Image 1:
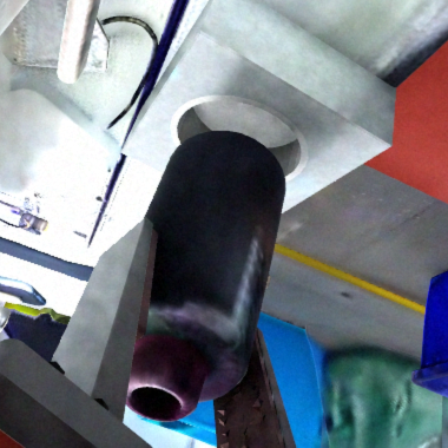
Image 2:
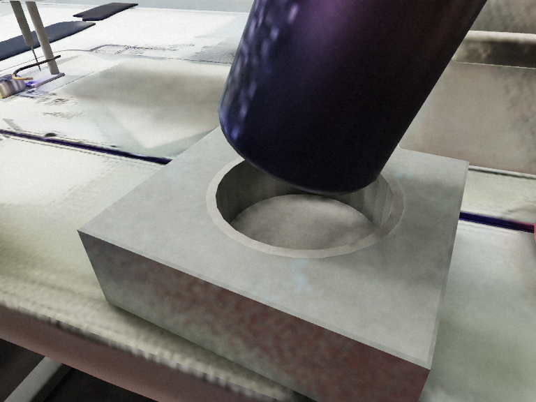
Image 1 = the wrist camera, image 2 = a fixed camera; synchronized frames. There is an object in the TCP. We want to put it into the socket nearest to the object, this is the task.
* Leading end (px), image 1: (226, 178)
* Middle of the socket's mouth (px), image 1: (238, 145)
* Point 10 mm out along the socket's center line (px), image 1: (232, 162)
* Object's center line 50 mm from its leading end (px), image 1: (203, 255)
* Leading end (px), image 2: (296, 141)
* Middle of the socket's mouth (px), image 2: (303, 189)
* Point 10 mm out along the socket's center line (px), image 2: (303, 164)
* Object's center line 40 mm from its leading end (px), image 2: (358, 13)
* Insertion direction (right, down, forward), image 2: [0.03, 0.81, 0.59]
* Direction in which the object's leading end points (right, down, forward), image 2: [-0.35, 0.72, 0.60]
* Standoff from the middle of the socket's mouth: 17.9 mm
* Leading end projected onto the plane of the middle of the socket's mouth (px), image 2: (295, 188)
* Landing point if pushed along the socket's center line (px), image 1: (236, 148)
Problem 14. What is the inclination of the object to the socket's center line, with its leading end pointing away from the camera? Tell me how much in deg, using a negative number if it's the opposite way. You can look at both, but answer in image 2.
+2
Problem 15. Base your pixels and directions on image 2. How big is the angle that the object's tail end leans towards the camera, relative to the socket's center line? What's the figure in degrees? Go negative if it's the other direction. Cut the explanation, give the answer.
+2
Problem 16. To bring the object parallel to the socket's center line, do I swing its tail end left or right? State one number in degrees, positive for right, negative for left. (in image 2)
-22
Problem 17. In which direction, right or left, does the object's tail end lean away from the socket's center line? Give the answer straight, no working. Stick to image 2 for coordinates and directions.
Right
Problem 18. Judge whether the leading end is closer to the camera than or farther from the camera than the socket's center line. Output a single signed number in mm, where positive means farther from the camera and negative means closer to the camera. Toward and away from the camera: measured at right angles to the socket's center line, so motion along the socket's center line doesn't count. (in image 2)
+0.5
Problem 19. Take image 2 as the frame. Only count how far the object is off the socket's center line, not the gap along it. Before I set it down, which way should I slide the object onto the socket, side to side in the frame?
Right
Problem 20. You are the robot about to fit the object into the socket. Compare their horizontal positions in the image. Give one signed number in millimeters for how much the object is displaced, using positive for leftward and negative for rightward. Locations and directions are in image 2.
+2.5 mm
